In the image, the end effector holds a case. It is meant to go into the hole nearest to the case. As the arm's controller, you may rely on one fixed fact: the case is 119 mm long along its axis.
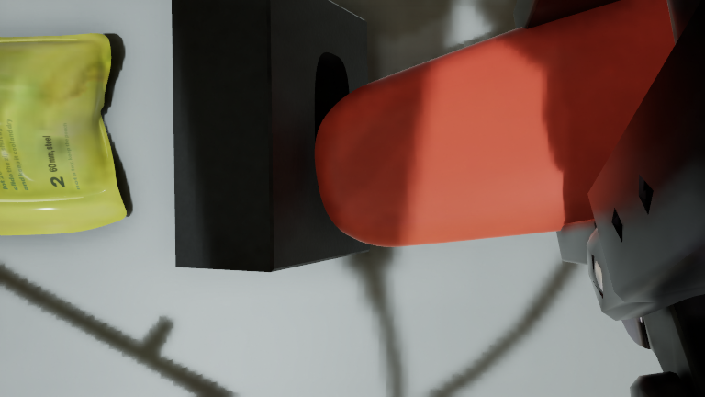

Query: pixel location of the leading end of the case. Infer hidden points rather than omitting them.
x=324, y=179
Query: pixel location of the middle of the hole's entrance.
x=333, y=129
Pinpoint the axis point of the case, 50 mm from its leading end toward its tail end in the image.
x=545, y=129
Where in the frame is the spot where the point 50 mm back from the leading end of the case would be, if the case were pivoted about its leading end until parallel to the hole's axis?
x=549, y=174
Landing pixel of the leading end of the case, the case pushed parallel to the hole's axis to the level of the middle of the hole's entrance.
x=309, y=179
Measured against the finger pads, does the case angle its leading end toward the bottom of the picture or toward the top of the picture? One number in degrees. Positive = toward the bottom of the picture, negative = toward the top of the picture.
0
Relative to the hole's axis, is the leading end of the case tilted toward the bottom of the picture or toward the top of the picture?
down
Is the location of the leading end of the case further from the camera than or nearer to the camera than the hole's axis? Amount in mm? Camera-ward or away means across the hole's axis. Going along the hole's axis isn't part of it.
nearer, 13 mm
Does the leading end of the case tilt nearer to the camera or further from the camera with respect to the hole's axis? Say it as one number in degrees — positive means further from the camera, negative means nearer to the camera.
-2
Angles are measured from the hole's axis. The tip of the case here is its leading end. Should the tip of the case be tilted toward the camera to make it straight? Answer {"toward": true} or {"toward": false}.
{"toward": false}
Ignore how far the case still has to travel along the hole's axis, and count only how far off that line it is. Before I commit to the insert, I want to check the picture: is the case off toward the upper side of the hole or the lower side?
It's off toward the lower side in the picture.
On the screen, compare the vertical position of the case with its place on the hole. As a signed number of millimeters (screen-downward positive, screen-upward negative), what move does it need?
-12 mm
